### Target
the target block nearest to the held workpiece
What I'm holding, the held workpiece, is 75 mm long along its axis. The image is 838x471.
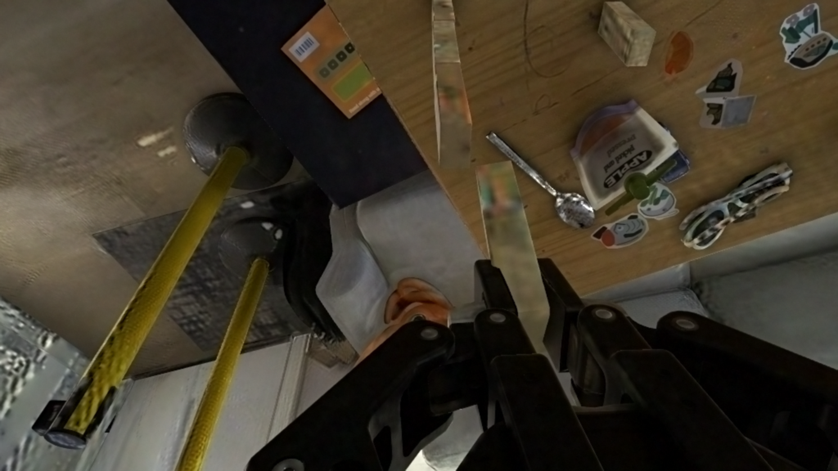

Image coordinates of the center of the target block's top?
(455, 147)
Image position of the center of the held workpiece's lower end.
(495, 185)
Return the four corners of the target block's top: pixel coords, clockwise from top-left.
(439, 123), (472, 123), (469, 169), (439, 169)
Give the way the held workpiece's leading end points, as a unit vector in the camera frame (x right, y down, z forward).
[-0.02, -0.70, 0.71]
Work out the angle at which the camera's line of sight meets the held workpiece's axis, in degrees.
40
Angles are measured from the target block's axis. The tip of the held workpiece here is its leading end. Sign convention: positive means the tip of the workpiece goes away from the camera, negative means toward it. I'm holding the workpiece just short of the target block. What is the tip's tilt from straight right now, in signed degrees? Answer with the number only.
-4
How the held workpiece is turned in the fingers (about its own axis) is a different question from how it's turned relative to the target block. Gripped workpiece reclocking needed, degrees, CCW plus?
-11°
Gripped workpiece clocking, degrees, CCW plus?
+11°
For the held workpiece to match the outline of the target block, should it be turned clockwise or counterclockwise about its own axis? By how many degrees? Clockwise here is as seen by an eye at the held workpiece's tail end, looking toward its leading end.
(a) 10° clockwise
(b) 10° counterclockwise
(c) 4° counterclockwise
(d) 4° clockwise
a
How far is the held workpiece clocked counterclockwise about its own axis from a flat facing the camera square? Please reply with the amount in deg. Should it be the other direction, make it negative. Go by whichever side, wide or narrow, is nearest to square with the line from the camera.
-5
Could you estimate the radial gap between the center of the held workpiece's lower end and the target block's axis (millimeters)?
15.2
